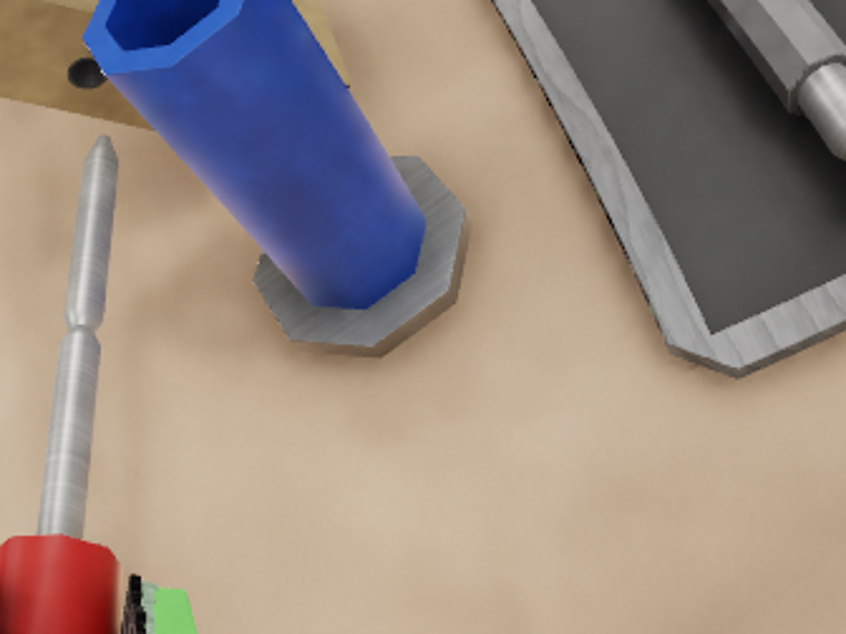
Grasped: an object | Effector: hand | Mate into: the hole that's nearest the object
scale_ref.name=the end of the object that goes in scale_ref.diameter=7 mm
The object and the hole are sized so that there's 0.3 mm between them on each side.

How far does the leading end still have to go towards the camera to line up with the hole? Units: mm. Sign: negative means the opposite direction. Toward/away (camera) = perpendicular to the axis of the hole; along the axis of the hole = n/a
2.9
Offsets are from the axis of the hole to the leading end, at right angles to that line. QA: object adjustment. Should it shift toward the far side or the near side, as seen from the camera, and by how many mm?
Near side, 2.9 mm
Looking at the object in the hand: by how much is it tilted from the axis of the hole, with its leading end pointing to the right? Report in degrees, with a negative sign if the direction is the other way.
8.7
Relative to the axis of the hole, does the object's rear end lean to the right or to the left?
Left
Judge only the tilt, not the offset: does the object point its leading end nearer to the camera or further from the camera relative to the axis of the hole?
Further
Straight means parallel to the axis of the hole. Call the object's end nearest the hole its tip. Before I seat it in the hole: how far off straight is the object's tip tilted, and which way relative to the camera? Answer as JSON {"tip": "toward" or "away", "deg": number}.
{"tip": "away", "deg": 2.3}
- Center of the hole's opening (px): (88, 73)
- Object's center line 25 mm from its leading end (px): (93, 230)
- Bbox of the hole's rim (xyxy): [70, 59, 106, 86]
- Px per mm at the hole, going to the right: 4.7
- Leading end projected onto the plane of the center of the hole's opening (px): (98, 82)
